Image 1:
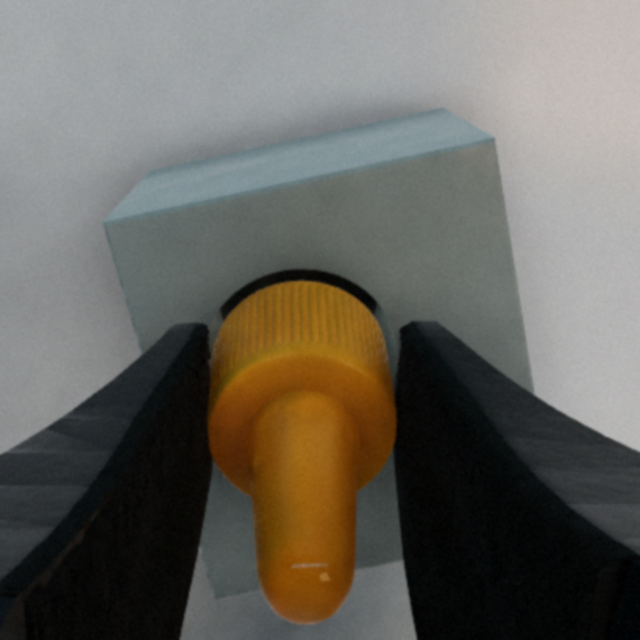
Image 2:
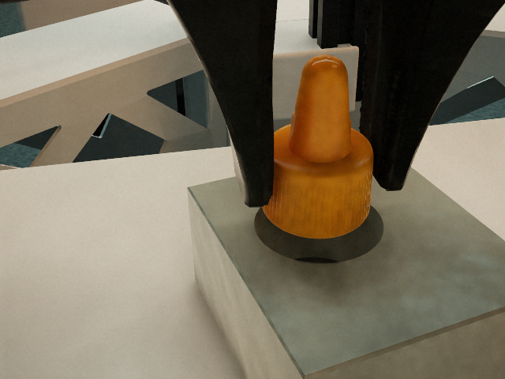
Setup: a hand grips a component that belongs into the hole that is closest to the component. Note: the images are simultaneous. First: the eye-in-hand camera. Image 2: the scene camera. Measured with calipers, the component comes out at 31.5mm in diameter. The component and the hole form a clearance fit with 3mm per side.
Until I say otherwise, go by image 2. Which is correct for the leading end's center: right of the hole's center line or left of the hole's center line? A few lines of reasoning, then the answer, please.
Leading end at (315, 203), hole at (318, 222)
Gap along the axis ≈ 4.2 mm
Pushed straight in, it lands at (314, 215)
Its miss has a component of 4.1 px left
Scale that way ≈ 3.43 px/mm
Offset = 4.1 / 3.43 = 1.2 mm
Answer: Left

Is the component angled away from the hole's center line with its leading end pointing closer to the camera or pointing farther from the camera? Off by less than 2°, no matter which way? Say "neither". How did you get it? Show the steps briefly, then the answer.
Leading end at (315, 203)
30 mm back along its center line: (321, 114)
If it were straight, that would be at (318, 109)
The difference has a component of 4.1 px closer to the camera
At about 1.61 px/mm, that's 4.1 / 1.61 = 2.5 mm
Its tail end leans asin(2.5 / 30) = 5° that way, so its leading end points farther from the camera
Answer: Farther

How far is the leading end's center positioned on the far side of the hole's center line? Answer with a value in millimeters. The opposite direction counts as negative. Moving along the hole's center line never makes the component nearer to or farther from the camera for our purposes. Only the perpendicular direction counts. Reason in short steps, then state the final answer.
Image 2: leading end at (315, 203), hole at (318, 222)
Image 1: leading end at (300, 355), hole at (300, 360)
Let g be the gap along the axis, d the offset away from image 2's camera, and s the offset to the right in image 2
s ≈ -1.2 mm
In image 2 it looks 5.4 mm out along the axis: 0.82 g + 0.58 d = 5.4
In image 1 it looks -1.0 mm out along the axis: 0.52 g - 0.82 d + 0.27 s = -1.0
Solving: g = 4.1 mm, d = 3.5 mm
Answer: +3.5
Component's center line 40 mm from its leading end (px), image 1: (305, 558)
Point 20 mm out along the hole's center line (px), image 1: (302, 429)
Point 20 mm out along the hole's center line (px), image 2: (321, 162)
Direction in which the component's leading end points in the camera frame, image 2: [0.00, 0.80, 0.60]
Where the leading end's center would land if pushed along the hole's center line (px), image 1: (299, 343)
